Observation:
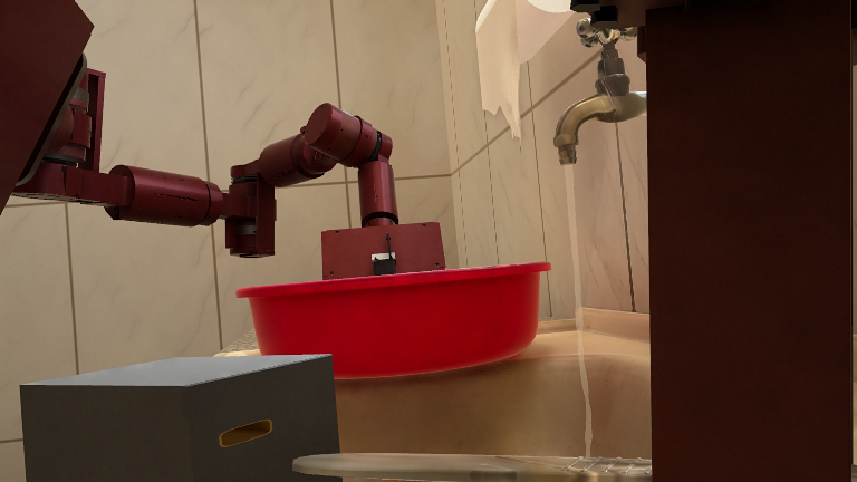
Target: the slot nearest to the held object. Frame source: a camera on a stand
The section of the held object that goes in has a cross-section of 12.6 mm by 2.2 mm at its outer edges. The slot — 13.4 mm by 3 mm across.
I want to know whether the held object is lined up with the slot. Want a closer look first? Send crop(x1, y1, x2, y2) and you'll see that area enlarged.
crop(60, 32, 510, 482)
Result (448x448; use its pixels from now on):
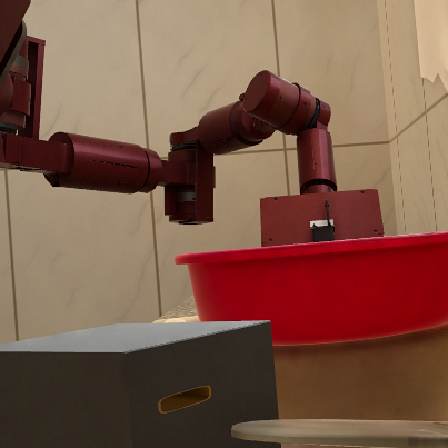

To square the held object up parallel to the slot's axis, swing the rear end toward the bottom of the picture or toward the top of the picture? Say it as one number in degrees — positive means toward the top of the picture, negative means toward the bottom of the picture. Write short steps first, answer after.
Leading end at (234, 428)
30 mm back along its center line: (371, 433)
If it were straight, that would be at (366, 438)
The difference has a component of 5.5 px toward the top of the picture
At about 6.09 px/mm, that's 5.5 / 6.09 = 0.9 mm
Its rear end leans asin(0.9 / 30) = 2° that way, so its leading end points toward the bottom of the picture
Answer: -2

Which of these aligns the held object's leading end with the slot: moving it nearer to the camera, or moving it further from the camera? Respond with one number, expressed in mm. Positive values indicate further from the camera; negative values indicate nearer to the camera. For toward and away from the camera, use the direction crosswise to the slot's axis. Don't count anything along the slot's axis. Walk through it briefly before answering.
Leading end at (234, 428), slot at (185, 398)
Gap along the axis ≈ 15.4 mm
Pushed straight in, it lands at (177, 424)
Its miss has a component of 5.4 px nearer to the camera
Scale that way ≈ 3.61 px/mm
Offset = 5.4 / 3.61 = 1.5 mm
Answer: 1.5

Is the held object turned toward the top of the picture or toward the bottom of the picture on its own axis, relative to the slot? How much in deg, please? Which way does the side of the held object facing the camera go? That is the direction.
up, 1°

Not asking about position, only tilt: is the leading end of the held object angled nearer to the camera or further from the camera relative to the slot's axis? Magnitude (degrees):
nearer, 3°

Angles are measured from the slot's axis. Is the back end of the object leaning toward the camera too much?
No

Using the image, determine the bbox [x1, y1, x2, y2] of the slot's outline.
[160, 386, 209, 411]

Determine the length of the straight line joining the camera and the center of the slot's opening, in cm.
16.9 cm

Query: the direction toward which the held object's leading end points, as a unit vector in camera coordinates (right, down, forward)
[-0.87, 0.11, 0.49]
